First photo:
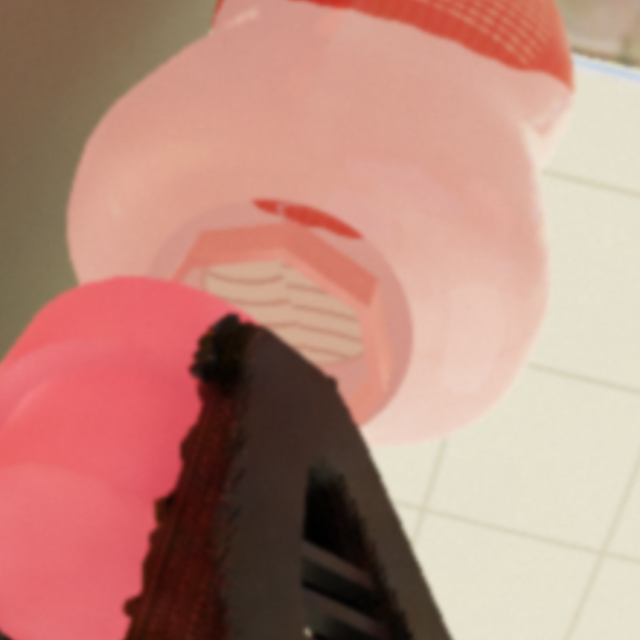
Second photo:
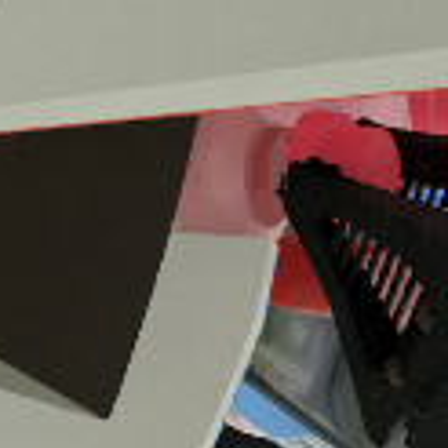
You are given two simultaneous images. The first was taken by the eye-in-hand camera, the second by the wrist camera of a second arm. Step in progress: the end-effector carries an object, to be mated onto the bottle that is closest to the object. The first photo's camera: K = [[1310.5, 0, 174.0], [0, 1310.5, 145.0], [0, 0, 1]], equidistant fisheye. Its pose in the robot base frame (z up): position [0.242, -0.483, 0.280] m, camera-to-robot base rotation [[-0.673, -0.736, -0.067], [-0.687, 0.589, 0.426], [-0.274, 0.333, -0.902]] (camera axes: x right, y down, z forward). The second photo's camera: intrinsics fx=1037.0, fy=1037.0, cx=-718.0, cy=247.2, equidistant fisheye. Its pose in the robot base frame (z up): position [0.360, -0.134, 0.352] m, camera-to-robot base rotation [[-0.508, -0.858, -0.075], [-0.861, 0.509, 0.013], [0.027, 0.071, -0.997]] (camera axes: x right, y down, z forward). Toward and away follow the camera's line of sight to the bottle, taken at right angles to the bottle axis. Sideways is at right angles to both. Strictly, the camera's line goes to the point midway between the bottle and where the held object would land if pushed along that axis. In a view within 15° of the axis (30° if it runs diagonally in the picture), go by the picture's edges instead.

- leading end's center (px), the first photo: (164, 420)
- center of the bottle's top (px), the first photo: (257, 361)
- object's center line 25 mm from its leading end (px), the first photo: (79, 568)
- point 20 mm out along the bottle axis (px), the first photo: (215, 452)
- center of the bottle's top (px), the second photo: (291, 173)
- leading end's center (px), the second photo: (315, 169)
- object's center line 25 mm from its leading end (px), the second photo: (375, 177)
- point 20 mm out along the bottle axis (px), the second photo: (339, 175)
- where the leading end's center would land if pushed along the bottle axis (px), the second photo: (280, 169)
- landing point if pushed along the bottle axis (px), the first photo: (198, 358)
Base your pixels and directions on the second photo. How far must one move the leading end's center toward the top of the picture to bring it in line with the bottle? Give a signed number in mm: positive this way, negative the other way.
-1
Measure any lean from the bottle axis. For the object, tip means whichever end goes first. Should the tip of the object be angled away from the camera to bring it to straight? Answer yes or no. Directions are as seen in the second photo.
no
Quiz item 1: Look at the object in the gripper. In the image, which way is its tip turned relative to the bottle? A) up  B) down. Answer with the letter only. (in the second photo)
A
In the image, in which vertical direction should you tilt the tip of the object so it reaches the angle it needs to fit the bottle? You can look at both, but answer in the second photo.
Down
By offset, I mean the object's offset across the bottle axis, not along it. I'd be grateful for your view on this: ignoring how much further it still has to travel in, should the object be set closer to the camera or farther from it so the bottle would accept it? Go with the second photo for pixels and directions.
farther
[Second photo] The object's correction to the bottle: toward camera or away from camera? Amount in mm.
Away from camera, 7 mm.
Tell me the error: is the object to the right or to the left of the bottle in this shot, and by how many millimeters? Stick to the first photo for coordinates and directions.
To the left, 6 millimeters
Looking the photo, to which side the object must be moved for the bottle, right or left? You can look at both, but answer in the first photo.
Right
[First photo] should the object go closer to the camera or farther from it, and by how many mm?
closer to the camera, 3 mm
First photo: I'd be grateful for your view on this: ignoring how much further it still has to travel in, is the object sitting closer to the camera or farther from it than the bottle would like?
farther
